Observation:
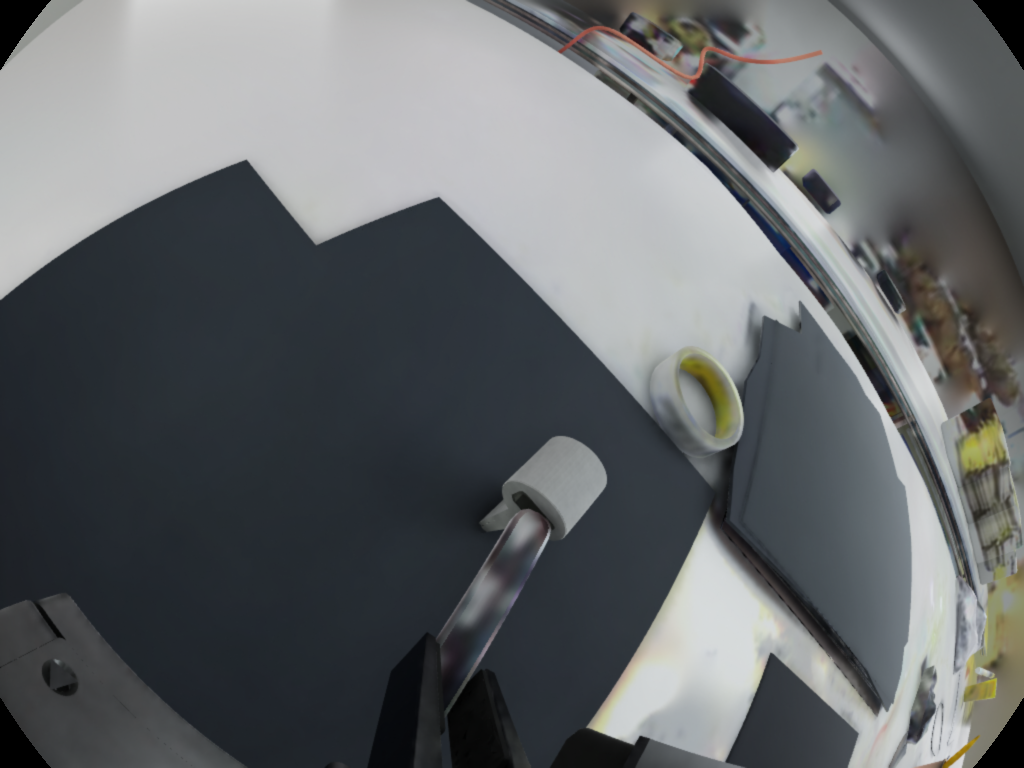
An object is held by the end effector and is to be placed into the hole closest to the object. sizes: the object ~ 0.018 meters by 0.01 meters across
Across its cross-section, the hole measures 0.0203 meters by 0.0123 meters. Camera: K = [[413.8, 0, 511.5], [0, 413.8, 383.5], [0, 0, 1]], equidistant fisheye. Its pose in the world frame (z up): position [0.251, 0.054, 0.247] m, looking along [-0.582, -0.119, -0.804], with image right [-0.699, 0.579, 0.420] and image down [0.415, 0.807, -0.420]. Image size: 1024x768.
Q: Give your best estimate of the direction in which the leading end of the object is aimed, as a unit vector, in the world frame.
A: [-0.95, -0.30, -0.08]

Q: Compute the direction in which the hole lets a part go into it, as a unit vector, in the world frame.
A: [-1.00, -0.10, 0.00]

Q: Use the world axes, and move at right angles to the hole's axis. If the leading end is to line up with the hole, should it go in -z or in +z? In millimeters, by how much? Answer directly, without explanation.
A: -z, 3 mm

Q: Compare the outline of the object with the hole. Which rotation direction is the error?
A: Counterclockwise

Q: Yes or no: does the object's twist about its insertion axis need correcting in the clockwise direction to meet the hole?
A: Yes

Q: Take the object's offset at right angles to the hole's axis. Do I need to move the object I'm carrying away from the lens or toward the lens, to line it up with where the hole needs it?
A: I need to move it away from the lens.

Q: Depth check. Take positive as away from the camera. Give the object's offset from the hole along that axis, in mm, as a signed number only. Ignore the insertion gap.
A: -3

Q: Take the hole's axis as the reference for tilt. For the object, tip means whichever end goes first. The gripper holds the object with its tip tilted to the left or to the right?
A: The tip is tilted to the left.

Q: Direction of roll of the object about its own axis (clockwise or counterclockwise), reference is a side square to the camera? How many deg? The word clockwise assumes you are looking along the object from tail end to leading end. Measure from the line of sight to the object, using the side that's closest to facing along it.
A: Clockwise, 12°

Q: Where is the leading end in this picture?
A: (537, 515)

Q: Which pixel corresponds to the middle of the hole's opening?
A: (532, 512)

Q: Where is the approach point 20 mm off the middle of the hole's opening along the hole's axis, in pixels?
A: (503, 541)

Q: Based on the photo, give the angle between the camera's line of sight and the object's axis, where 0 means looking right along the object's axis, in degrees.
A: 63°

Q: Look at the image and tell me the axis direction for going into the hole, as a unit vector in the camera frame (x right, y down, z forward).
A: [0.64, -0.49, 0.59]

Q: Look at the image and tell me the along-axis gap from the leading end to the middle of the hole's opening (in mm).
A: 1 mm

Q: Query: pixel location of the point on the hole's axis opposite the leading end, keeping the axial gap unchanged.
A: (531, 513)

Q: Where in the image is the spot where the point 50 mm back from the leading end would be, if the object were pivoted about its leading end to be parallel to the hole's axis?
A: (459, 594)

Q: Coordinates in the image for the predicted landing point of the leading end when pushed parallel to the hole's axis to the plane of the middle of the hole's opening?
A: (538, 514)
